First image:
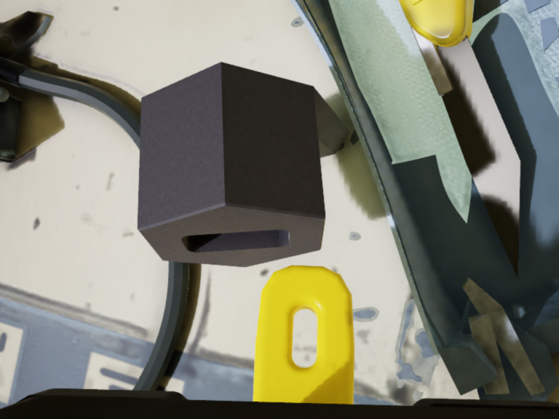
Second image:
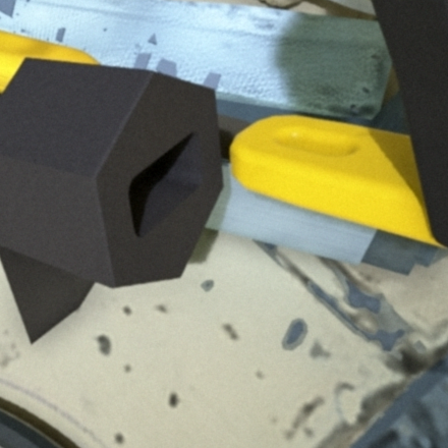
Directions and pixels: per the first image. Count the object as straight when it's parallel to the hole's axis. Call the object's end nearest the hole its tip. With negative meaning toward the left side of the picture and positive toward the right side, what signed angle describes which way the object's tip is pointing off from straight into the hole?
+6.4°

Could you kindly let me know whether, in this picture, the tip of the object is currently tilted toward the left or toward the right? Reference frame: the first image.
The tip is tilted toward the right.

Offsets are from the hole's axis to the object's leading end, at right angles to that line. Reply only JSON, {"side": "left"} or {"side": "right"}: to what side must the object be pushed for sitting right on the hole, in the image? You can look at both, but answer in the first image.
{"side": "left"}

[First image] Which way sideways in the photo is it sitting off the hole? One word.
right

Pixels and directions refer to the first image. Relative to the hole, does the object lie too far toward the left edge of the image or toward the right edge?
It lies too far toward the right edge.

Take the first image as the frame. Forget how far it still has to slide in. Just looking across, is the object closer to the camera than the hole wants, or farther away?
closer

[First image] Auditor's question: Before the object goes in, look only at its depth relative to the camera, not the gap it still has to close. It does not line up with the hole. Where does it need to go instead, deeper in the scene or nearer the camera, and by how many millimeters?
Deeper in the scene, 3.2 mm
